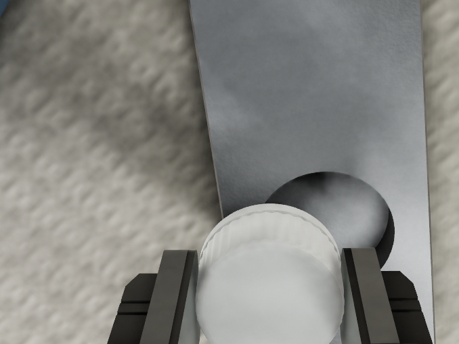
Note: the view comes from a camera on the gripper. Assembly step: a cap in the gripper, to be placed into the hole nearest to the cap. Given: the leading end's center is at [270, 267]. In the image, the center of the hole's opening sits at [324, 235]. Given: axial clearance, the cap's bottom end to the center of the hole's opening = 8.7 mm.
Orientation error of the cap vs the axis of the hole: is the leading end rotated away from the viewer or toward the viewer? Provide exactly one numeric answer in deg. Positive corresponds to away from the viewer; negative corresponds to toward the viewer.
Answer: 1

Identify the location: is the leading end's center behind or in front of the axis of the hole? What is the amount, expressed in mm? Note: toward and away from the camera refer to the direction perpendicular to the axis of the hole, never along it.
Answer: 3 mm behind

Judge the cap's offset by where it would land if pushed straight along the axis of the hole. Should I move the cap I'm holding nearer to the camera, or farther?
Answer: I should move it nearer.
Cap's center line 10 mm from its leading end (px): [269, 289]
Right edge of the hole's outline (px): [394, 231]
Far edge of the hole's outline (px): [327, 295]
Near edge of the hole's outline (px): [321, 171]
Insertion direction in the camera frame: [-0.01, -0.40, 0.92]
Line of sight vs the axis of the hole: 28 degrees
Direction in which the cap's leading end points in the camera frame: [-0.01, -0.38, 0.92]
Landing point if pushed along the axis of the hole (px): [270, 248]
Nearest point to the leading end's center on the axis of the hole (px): [327, 253]
